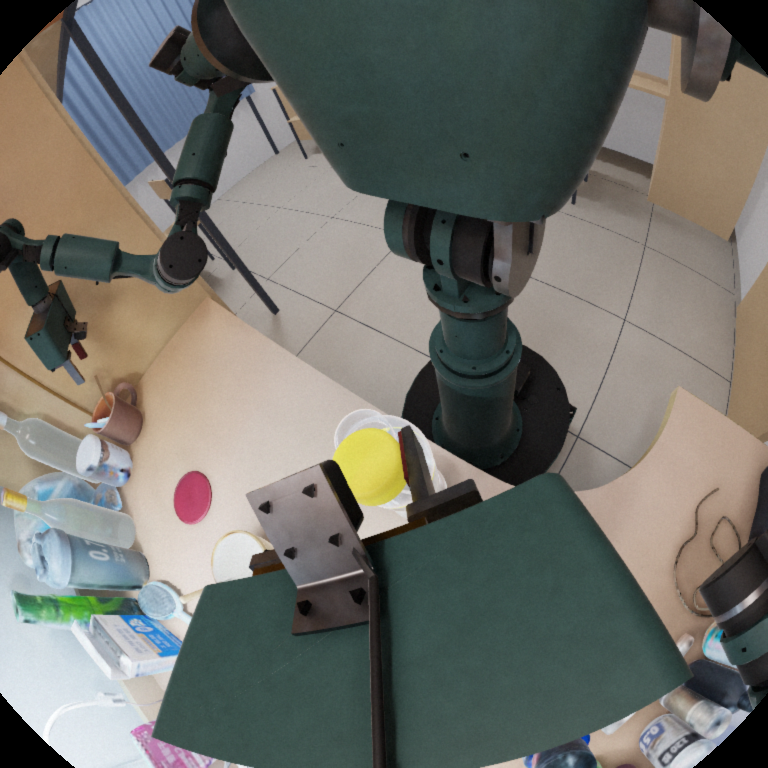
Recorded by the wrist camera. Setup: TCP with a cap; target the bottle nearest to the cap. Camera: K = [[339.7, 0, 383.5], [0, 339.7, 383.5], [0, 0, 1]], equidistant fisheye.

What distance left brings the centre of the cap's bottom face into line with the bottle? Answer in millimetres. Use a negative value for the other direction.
12.3
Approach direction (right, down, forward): [0.25, 0.45, 0.86]
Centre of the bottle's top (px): (361, 436)
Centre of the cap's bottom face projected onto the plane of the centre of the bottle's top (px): (381, 475)
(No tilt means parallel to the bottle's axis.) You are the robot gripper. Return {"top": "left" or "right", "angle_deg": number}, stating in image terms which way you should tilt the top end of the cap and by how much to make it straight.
{"top": "right", "angle_deg": 6.8}
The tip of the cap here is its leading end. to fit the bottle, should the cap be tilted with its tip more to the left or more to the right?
left
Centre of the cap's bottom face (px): (375, 471)
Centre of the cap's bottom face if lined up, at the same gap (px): (355, 430)
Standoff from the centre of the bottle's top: 11.3 mm
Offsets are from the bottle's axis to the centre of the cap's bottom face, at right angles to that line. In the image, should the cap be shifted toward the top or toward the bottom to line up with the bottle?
Toward the top
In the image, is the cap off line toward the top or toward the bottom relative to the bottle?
Toward the bottom
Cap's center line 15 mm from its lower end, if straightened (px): (367, 465)
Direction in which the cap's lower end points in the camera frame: [0.36, 0.53, 0.77]
